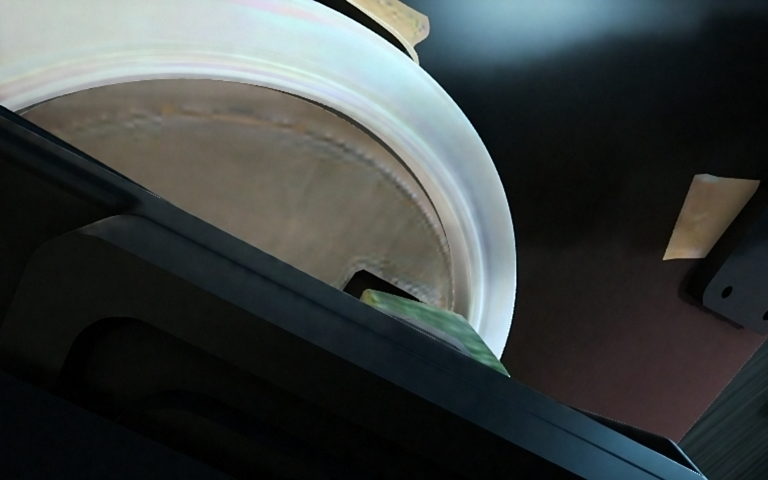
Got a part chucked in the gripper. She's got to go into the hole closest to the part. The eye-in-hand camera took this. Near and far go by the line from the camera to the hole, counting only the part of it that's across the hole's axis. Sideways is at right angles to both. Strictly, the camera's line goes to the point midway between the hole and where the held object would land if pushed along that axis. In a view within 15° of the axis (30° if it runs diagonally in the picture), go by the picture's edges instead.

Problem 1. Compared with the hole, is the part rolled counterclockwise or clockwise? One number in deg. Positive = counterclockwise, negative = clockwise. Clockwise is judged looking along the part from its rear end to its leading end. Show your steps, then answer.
Across its leading end, its midline runs from (371, 395) to (415, 299)
Matched to the hole, that would run from (360, 392) to (426, 304)
So it's rolled about 13° counterclockwise
=> 13
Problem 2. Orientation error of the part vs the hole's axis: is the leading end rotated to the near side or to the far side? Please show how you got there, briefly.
Leading end at (392, 348)
10 mm back along its center line: (403, 370)
If it were straight, that would be at (408, 373)
The difference has a component of 4.1 px to the near side
At about 2.87 px/mm, that's 4.1 / 2.87 = 1.4 mm
Its rear end leans asin(1.4 / 10) = 8° that way, so its leading end points to the far side
=> far side
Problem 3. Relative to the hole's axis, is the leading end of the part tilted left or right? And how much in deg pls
right, 3°
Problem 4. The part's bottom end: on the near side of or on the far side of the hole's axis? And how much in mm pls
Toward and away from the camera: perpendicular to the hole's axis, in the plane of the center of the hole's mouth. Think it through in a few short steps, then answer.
Leading end at (392, 348), hole at (368, 339)
Gap along the axis ≈ 15.5 mm
Pushed straight in, it lands at (372, 316)
Its miss has a component of 17.7 px to the near side
Scale that way ≈ 2.64 px/mm
Offset = 17.7 / 2.64 = 6.7 mm
=> near side, 6.7 mm
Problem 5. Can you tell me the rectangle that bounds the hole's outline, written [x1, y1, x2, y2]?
[284, 266, 445, 402]
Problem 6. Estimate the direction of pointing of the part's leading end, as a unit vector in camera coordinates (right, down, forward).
[-0.25, -0.35, 0.90]
